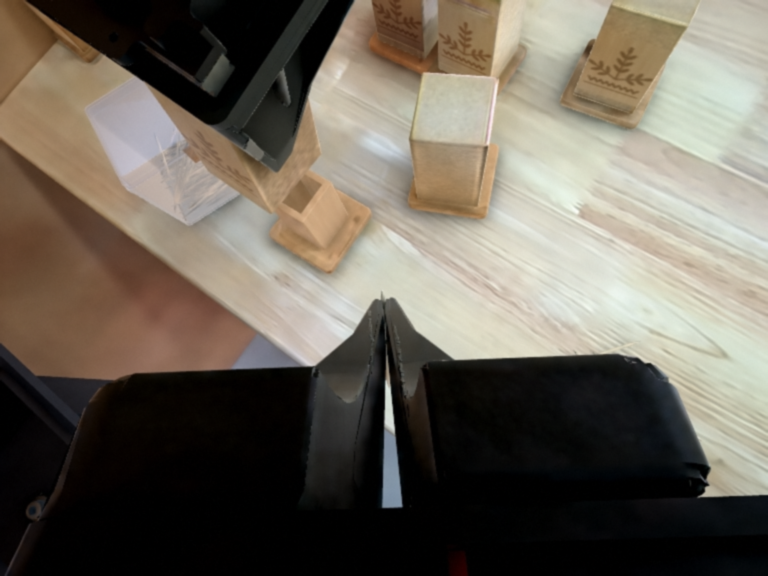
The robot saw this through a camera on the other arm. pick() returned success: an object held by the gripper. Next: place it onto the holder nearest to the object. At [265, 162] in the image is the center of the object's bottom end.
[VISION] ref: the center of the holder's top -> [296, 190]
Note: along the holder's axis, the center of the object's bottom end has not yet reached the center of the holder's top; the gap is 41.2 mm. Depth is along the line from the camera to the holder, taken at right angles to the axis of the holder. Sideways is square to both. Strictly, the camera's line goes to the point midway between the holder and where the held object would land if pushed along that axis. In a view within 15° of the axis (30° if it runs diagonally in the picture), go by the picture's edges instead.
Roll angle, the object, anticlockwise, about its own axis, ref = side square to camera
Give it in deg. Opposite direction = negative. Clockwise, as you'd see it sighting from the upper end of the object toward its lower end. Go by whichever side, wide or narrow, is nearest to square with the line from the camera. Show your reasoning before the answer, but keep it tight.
Across its lower end, its midline runs from [238, 193] to [290, 132]
Square to the camera, that would run from [226, 178] to [303, 146]
So it's rolled about 29° anticlockwise
Answer: 29

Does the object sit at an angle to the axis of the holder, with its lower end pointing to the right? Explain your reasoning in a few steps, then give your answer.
Lower end at [265, 162]
10 mm back along its center line: [260, 151]
If it were straight, that would be at [257, 152]
The difference has a component of 2.4 px to the right
At about 2.02 px/mm, that's 2.4 / 2.02 = 1.2 mm
Its upper end leans asin(1.2 / 10) = 7° that way, so its lower end points to the left
Answer: No

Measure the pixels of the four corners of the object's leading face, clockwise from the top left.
[258, 112], [322, 152], [271, 215], [206, 171]

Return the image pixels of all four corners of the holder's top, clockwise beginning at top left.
[291, 158], [332, 182], [302, 223], [261, 198]

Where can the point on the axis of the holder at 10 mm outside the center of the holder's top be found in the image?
[291, 182]

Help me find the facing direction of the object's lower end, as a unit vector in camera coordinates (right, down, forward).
[-0.01, 0.25, 0.97]

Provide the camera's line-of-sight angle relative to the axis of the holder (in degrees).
31

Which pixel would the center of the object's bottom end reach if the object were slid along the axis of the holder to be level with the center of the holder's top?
[290, 196]

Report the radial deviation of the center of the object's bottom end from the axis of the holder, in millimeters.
5.0
